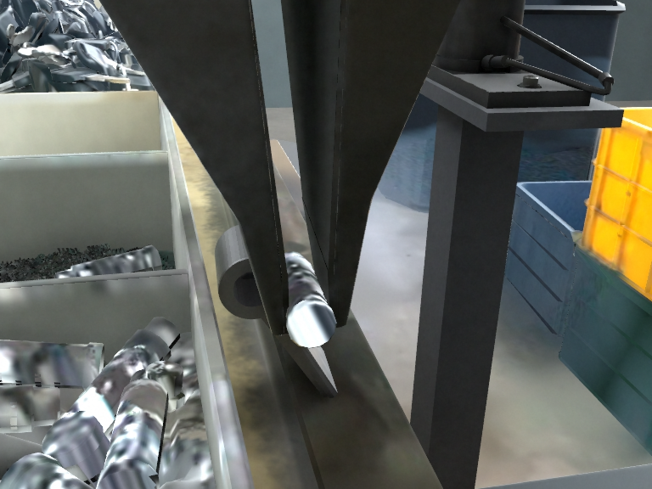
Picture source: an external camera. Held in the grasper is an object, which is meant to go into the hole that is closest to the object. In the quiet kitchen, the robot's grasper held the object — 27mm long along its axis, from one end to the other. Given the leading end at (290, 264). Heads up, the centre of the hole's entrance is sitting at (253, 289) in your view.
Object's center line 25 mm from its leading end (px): (310, 322)
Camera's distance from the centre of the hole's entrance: 15.6 cm
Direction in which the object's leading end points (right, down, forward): [-0.19, -0.38, 0.90]
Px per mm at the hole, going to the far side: 4.1
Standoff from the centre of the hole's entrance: 5 mm
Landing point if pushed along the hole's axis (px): (287, 255)
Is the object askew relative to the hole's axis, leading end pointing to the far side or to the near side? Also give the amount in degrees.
0°
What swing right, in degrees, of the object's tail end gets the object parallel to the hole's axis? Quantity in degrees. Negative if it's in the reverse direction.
-1
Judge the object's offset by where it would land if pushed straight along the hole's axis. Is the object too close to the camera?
Yes.
